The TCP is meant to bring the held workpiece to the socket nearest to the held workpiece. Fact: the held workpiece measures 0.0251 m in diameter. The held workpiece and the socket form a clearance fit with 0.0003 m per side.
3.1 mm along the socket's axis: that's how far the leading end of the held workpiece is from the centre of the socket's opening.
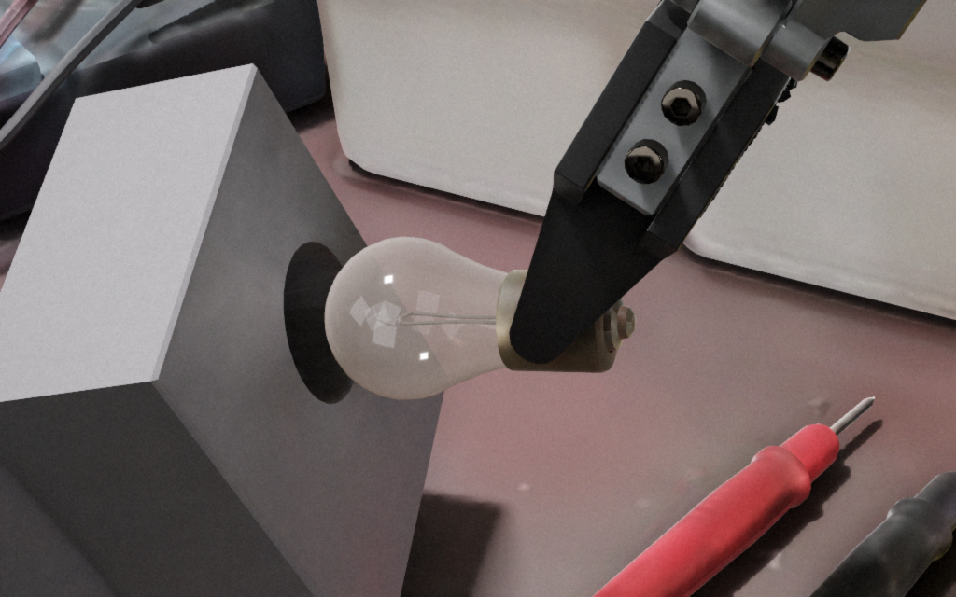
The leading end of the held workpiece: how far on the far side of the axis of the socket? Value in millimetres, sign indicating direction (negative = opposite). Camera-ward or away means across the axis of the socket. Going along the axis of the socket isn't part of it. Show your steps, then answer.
Leading end at (330, 316), socket at (322, 322)
Gap along the axis ≈ 3.1 mm
Pushed straight in, it lands at (312, 319)
Its miss has a component of 10.0 px closer to the camera
Scale that way ≈ 2.87 px/mm
Offset = 10.0 / 2.87 = 3.5 mm
Answer: -3.5

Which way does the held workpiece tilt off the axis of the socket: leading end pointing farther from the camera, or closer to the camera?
Closer

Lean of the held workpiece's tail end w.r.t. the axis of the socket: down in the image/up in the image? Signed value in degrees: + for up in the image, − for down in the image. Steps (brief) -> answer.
Leading end at (330, 316)
30 mm back along its center line: (514, 320)
If it were straight, that would be at (507, 291)
The difference has a component of 29.9 px down in the image
At about 6.62 px/mm, that's 29.9 / 6.62 = 4.5 mm
Its tail end leans asin(4.5 / 30) = 9° that way, so its leading end points up in the image
Answer: -9
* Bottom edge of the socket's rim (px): (334, 403)
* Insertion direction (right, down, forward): [-0.91, 0.13, 0.38]
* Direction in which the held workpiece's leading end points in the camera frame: [-0.95, -0.01, 0.31]
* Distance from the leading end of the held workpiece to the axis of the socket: 3.5 mm
